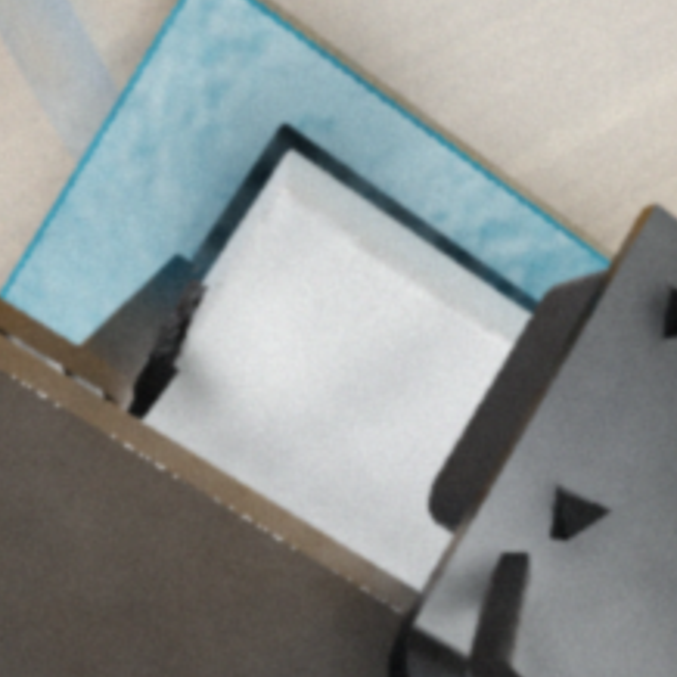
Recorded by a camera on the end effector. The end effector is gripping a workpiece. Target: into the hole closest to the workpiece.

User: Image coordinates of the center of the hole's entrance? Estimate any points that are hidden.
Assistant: (332,373)

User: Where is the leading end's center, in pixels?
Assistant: (339,390)

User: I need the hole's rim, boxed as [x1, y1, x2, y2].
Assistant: [87, 120, 579, 587]

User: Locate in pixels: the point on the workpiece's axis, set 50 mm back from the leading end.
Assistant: (348,483)

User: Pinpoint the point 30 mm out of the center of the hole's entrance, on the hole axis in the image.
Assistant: (333,431)

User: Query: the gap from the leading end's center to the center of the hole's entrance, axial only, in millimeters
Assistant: 8.8 mm

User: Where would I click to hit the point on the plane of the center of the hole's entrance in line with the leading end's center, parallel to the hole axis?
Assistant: (338,374)

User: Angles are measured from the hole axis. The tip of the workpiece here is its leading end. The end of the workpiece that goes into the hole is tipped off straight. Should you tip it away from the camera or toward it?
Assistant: toward

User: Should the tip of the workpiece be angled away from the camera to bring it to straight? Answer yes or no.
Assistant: no

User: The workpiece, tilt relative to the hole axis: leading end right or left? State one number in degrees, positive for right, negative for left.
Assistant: -1

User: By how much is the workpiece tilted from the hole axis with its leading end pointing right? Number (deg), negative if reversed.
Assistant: -1

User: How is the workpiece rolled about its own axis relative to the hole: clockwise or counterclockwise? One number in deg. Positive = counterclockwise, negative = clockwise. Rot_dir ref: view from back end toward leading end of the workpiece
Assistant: 1

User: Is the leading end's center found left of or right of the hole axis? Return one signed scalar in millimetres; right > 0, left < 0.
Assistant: 1.3
